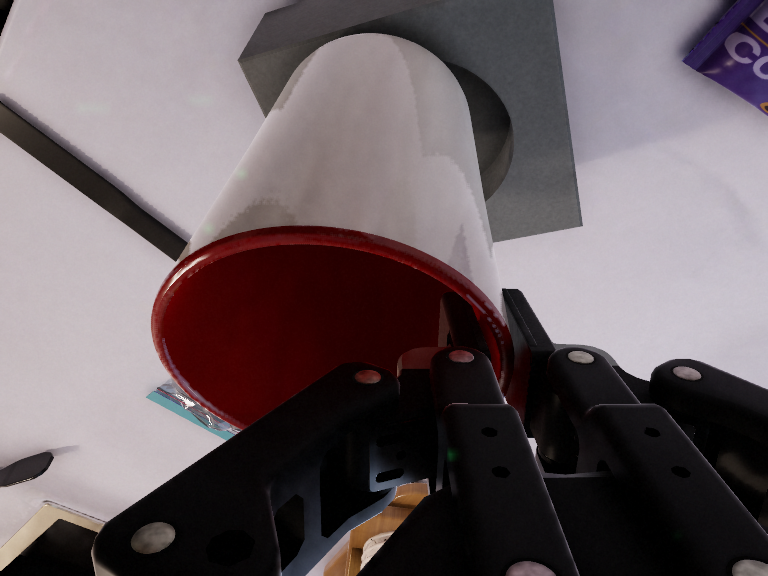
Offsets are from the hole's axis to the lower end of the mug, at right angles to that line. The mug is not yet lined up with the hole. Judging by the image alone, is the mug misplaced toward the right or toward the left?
Toward the left

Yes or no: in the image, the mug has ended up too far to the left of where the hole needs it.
Yes

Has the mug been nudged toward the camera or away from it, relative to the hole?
Toward it

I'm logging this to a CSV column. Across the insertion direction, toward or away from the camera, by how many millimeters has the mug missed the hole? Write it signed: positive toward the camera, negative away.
11

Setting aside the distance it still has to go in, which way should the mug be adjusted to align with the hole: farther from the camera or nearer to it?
Farther

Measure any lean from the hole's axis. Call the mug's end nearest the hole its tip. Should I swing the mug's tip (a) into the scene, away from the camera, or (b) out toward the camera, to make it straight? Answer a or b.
a

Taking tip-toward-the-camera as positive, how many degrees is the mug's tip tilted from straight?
3 degrees
